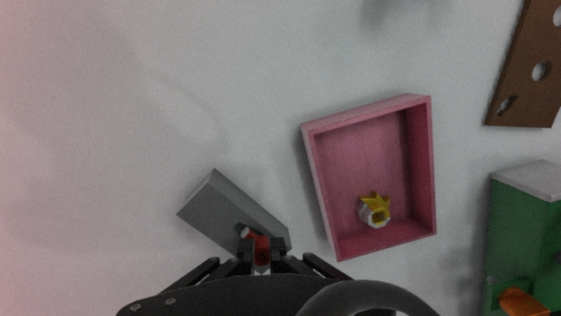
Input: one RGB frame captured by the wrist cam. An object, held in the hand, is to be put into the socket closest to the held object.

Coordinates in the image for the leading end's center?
(256, 239)
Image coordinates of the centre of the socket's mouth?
(248, 234)
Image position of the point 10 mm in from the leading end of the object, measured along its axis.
(255, 248)
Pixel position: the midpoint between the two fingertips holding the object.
(261, 250)
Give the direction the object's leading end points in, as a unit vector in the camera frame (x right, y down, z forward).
[-0.08, -0.19, 0.98]
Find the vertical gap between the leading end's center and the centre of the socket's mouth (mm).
4 mm
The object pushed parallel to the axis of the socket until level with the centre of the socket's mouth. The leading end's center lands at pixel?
(256, 235)
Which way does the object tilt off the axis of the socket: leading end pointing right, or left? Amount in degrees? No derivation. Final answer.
Right, 1°
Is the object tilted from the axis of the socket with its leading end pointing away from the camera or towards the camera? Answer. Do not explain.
Away
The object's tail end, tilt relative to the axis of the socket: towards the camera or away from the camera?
Towards
